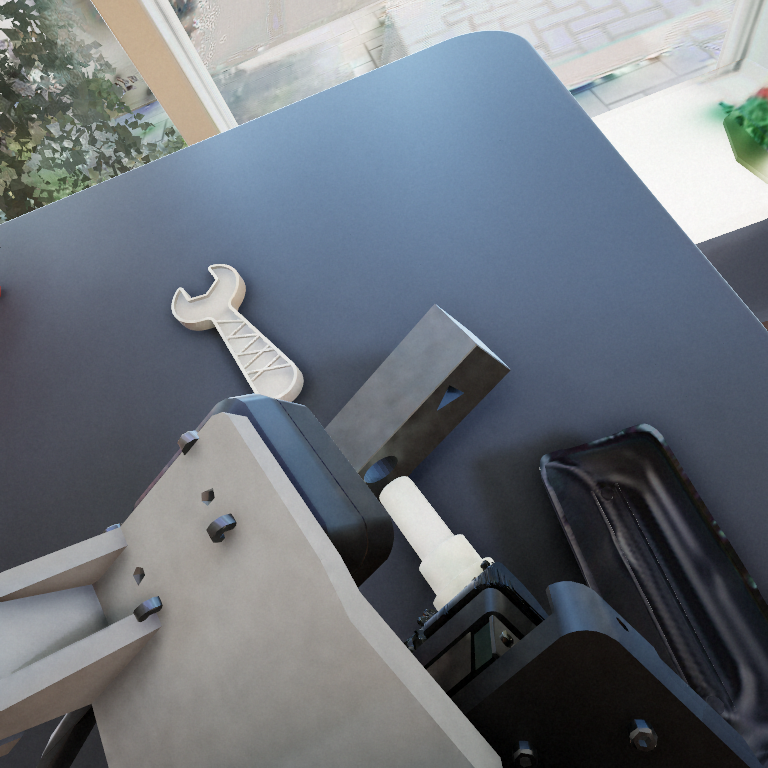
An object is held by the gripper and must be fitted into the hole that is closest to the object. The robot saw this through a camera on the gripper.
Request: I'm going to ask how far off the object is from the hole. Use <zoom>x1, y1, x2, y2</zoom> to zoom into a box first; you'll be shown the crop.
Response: <zoom>330, 420, 520, 610</zoom>
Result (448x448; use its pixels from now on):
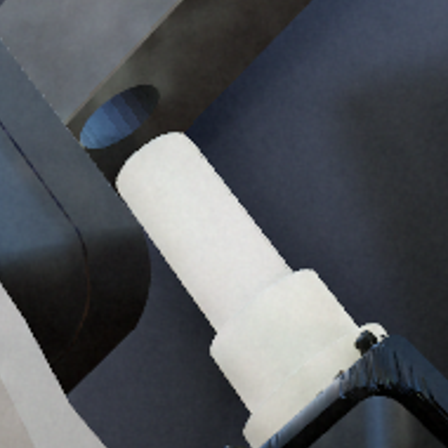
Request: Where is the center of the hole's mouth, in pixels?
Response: (120, 117)
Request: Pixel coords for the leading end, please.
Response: (150, 159)
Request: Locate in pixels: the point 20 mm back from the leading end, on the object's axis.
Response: (217, 251)
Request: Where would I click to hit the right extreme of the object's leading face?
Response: (185, 132)
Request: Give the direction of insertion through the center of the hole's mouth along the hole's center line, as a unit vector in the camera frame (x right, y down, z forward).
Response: [-0.53, -0.65, 0.55]
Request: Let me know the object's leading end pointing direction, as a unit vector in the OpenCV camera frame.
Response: [-0.55, -0.65, 0.53]
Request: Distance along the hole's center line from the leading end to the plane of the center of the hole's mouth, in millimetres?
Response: 9.1 mm
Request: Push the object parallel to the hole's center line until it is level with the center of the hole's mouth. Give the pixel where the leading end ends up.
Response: (123, 120)
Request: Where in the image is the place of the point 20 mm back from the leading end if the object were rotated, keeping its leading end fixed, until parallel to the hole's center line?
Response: (215, 252)
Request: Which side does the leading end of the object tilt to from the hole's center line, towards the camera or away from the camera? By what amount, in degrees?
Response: Towards, 1°
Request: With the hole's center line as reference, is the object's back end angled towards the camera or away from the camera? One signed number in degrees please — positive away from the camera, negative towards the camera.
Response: 1
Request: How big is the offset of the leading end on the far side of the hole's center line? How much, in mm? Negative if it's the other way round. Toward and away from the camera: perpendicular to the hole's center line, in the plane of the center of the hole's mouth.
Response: 2.0
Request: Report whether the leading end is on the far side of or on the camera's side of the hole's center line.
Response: Far side
